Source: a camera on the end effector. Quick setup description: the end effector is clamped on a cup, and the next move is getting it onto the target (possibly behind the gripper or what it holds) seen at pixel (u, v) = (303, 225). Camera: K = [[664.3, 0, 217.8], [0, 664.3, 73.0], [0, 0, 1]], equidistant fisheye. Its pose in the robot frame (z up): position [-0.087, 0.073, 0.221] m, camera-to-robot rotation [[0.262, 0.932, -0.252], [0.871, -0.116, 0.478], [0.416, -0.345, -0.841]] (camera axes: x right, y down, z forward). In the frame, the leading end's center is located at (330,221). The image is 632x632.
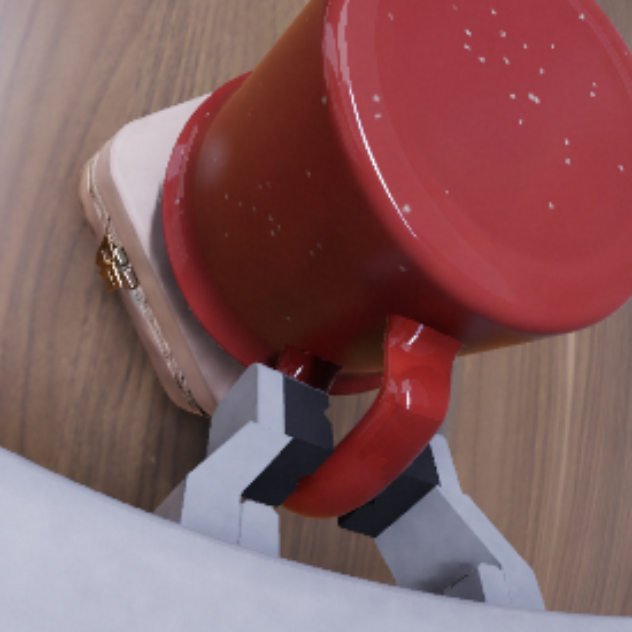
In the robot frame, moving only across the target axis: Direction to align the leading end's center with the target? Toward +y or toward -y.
+y

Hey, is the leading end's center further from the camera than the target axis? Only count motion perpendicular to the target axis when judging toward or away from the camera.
No

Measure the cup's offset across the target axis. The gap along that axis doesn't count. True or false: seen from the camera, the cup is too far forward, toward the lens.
True

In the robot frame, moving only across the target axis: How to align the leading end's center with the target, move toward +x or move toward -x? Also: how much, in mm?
0.9 mm -x

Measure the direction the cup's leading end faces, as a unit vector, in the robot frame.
[0.13, 0.07, -0.99]

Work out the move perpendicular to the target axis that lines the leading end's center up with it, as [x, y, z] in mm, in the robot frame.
[-0.9, 9.0, 0.0]

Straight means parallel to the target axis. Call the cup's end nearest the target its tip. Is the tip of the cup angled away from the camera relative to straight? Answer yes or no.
yes

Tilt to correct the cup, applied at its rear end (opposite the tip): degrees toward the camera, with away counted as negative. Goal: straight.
-4°

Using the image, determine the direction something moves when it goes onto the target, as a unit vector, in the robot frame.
[0.00, 0.00, -1.00]

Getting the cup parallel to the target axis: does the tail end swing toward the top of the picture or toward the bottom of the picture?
Down

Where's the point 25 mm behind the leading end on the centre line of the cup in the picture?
(378,193)

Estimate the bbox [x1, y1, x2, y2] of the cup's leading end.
[160, 66, 466, 395]

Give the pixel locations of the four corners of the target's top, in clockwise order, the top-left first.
(119,143), (343,58), (447,285), (249,422)

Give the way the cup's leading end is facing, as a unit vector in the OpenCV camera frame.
[-0.32, 0.45, 0.84]

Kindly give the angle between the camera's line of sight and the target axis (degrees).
33

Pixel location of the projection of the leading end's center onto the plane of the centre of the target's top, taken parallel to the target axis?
(280,235)

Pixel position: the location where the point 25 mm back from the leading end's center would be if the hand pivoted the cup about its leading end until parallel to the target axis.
(388,203)

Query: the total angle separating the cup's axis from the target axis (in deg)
8
